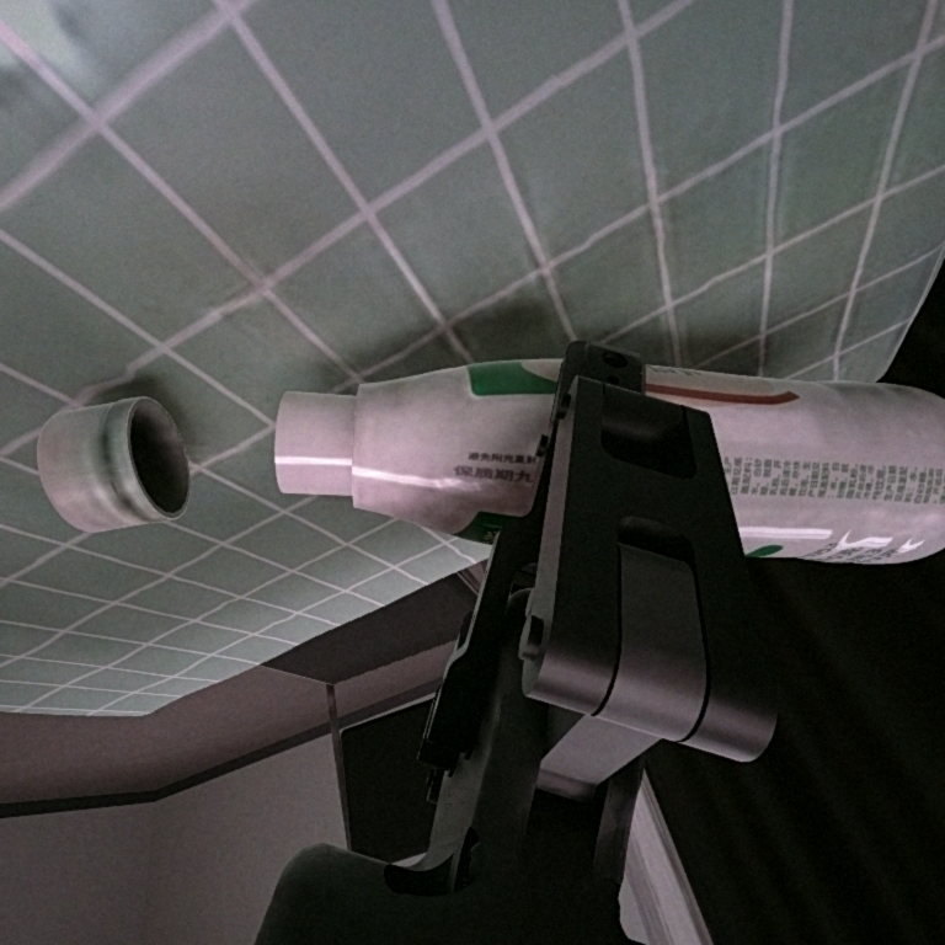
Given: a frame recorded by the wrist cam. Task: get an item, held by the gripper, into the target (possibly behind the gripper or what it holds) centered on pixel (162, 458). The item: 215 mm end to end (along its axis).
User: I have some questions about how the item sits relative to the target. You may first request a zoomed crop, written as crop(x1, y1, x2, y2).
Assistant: crop(0, 170, 590, 760)
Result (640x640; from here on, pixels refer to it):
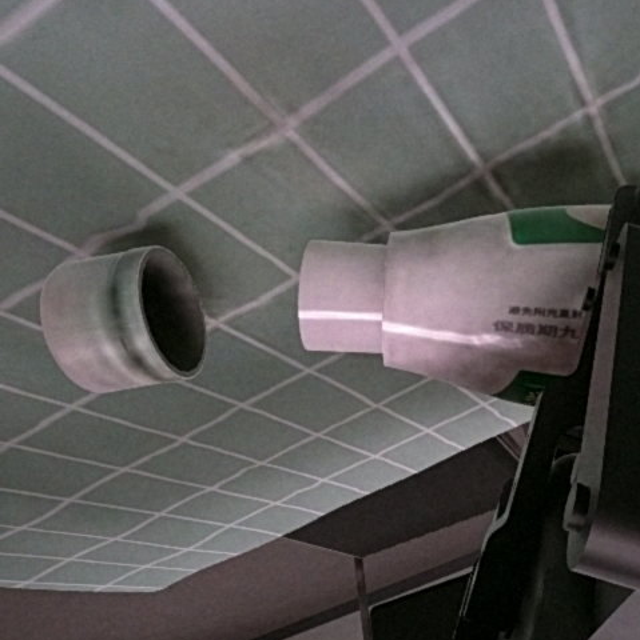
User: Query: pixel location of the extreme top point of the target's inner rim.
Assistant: (160, 252)
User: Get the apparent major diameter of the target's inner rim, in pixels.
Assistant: 123
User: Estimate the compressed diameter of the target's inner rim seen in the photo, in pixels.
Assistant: 55
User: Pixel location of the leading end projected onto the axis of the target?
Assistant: (316, 288)
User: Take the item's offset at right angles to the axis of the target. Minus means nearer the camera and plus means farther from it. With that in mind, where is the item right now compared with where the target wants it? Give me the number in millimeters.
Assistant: -9.6 mm
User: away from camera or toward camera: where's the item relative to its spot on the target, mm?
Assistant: toward camera, 9.6 mm
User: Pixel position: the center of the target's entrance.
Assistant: (176, 312)
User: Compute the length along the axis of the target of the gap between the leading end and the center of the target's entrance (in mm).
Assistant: 38.2
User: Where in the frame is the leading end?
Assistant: (311, 295)
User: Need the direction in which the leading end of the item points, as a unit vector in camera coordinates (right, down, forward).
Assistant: [-0.99, -0.05, -0.16]
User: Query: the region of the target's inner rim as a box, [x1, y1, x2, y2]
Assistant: [141, 253, 204, 371]
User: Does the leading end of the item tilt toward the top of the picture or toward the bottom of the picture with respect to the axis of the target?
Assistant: Up
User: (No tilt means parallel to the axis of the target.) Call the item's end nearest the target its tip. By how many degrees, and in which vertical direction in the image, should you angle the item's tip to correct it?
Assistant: 13.7° down
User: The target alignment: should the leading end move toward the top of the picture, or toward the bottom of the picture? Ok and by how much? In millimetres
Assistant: 1.7 mm up
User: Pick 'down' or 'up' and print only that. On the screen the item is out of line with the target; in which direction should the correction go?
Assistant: up
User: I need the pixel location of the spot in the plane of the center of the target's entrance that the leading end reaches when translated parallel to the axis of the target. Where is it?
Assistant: (161, 322)
